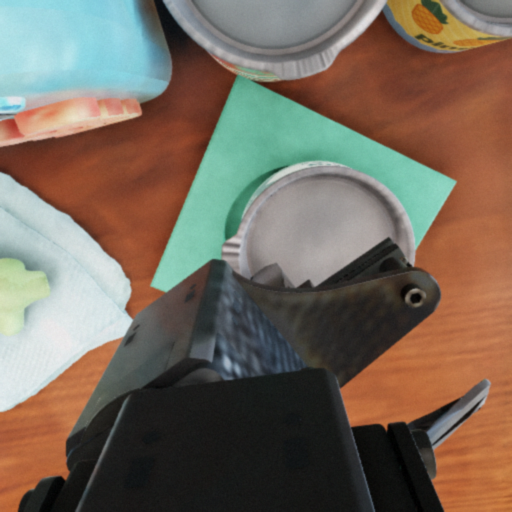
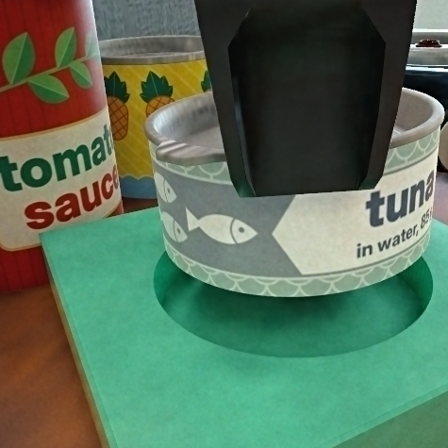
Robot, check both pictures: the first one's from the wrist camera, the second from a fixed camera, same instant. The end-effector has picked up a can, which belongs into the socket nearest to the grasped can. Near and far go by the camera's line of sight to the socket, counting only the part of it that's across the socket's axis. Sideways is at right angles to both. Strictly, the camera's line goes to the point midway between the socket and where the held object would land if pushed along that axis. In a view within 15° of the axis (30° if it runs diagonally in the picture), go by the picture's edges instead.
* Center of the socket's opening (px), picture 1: [298, 240]
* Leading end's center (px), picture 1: [315, 238]
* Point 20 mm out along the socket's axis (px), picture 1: [302, 254]
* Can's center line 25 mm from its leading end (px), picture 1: [322, 254]
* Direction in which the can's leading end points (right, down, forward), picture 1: [0.01, -0.28, 0.96]
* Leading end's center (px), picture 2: [293, 225]
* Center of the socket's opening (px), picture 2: [290, 265]
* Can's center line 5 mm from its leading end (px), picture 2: [293, 207]
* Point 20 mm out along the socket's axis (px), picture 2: [291, 191]
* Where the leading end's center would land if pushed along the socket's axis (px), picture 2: [293, 251]
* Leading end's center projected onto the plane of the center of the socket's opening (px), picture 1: [312, 233]
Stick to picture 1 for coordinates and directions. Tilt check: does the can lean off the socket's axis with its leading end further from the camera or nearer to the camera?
Further
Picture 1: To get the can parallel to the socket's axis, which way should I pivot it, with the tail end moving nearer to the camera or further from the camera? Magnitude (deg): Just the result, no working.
Further, 3 degrees
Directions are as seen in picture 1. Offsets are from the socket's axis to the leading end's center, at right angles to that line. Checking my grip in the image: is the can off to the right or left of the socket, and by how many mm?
Right, 7.3 mm
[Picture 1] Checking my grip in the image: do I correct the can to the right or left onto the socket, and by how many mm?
Left, 7.3 mm
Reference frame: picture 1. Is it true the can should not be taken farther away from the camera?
No
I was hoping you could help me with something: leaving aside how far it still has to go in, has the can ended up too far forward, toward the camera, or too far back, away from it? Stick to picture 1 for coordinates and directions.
forward
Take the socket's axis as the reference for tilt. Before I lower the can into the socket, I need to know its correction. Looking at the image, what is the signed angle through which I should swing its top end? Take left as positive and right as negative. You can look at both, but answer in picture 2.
-2°
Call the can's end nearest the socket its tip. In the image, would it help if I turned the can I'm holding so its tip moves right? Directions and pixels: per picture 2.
No
